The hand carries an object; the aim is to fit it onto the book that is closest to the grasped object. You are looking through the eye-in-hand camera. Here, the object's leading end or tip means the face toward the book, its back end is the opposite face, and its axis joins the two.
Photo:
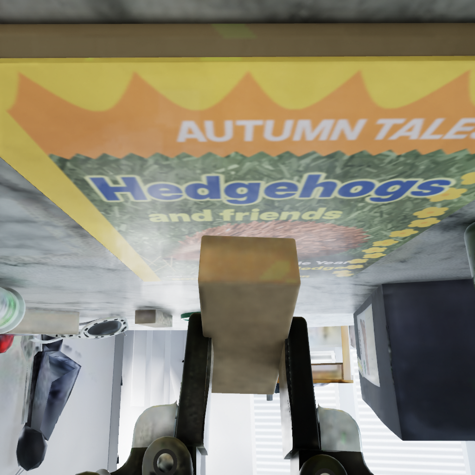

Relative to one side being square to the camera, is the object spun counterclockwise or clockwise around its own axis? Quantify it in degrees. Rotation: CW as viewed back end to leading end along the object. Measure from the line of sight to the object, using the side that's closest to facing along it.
Clockwise, 2°
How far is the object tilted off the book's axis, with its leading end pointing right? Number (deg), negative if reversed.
1
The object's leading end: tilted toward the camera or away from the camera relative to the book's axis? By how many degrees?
Away, 25°
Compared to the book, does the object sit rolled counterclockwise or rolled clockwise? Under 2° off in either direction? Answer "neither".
neither
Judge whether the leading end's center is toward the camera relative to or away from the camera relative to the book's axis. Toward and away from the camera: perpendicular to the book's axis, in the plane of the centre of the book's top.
Toward
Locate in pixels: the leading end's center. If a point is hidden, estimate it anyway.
x=244, y=308
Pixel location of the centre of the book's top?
x=258, y=234
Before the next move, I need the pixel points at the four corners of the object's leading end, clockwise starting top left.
x=201, y=233, x=296, y=235, x=272, y=357, x=210, y=355
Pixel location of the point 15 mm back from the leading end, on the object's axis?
x=244, y=349
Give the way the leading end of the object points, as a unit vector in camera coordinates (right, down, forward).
[0.01, -0.75, 0.66]
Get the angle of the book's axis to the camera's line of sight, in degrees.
73°
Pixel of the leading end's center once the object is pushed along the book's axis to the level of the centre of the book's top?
x=241, y=223
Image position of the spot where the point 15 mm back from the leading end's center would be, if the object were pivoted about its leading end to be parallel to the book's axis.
x=245, y=354
